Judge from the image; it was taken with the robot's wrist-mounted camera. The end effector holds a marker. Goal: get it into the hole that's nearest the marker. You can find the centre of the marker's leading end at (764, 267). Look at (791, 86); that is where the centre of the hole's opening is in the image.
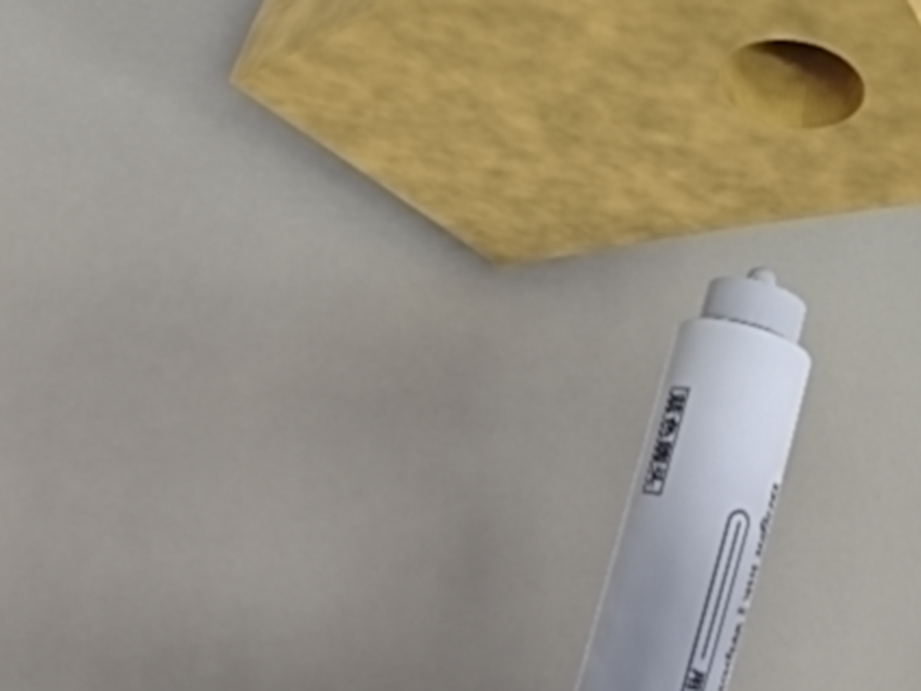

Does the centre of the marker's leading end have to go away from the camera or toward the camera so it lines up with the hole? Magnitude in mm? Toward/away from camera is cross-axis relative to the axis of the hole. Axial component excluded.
toward, 3.1 mm

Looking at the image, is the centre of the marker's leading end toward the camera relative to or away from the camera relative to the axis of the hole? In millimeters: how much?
away, 3.1 mm

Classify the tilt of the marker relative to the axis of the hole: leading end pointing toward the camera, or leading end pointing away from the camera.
toward

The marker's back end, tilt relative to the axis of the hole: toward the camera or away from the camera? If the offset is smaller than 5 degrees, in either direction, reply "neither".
away

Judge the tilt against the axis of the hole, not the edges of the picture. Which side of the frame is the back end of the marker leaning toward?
Left

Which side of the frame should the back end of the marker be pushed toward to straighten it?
Right

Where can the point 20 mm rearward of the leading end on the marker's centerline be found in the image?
(713, 462)

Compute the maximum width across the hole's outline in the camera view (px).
147 px

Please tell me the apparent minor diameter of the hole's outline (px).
88 px

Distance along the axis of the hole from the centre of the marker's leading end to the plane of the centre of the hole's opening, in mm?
20.3 mm

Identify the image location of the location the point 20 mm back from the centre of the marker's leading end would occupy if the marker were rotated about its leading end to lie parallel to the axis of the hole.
(734, 460)

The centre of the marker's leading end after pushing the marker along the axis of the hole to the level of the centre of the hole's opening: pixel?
(787, 103)

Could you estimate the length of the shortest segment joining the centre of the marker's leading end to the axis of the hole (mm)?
3.1 mm
